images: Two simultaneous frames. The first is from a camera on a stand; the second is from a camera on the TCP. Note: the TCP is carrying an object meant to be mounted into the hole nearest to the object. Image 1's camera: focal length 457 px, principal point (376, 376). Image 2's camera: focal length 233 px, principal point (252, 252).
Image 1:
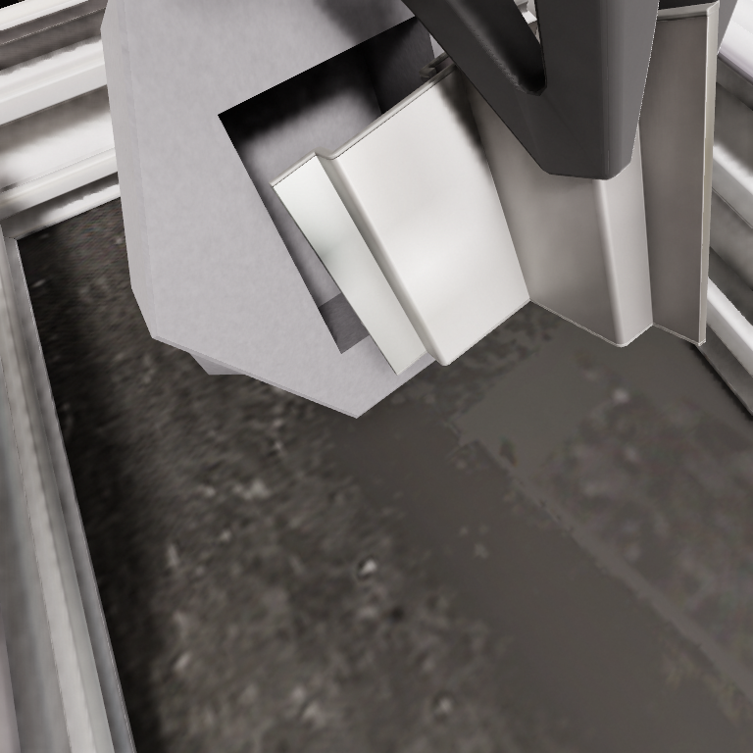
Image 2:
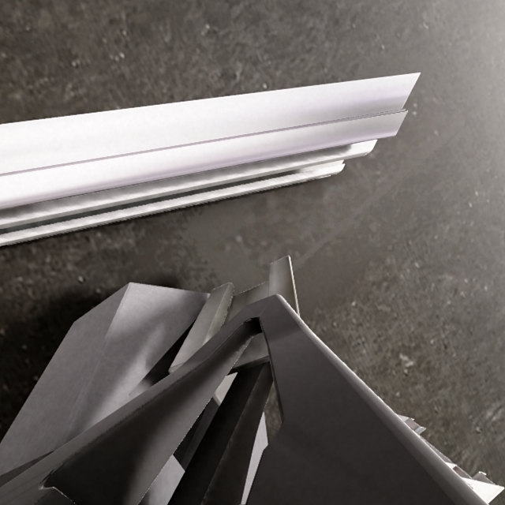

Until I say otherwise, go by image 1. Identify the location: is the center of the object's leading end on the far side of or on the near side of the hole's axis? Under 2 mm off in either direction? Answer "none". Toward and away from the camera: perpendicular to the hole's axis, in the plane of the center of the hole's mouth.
Far side
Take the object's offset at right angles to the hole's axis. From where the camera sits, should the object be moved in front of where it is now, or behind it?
in front
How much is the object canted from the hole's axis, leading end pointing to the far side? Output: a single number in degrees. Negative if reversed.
4
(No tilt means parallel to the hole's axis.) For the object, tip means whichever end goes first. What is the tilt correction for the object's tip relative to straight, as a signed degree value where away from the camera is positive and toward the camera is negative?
-4°
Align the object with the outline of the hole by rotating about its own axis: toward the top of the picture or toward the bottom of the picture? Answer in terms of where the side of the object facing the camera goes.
Up
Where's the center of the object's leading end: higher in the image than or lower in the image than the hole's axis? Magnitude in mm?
Lower, 4 mm
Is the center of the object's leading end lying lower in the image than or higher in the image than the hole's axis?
Lower
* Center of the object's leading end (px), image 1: (425, 231)
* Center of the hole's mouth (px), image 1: (378, 201)
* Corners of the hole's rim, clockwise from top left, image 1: (217, 114), (424, 11), (481, 257), (341, 354)
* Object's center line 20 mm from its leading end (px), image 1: (477, 256)
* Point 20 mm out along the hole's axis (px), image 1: (429, 212)
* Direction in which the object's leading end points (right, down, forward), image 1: [-0.43, -0.49, 0.76]
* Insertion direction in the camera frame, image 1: [-0.51, -0.40, 0.76]
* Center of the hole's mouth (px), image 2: (204, 386)
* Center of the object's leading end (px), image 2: (220, 359)
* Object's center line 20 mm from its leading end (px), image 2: (258, 346)
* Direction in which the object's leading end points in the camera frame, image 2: [-0.88, 0.42, 0.23]
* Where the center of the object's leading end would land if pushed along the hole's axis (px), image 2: (206, 366)
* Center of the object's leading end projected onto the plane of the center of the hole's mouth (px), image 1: (403, 225)
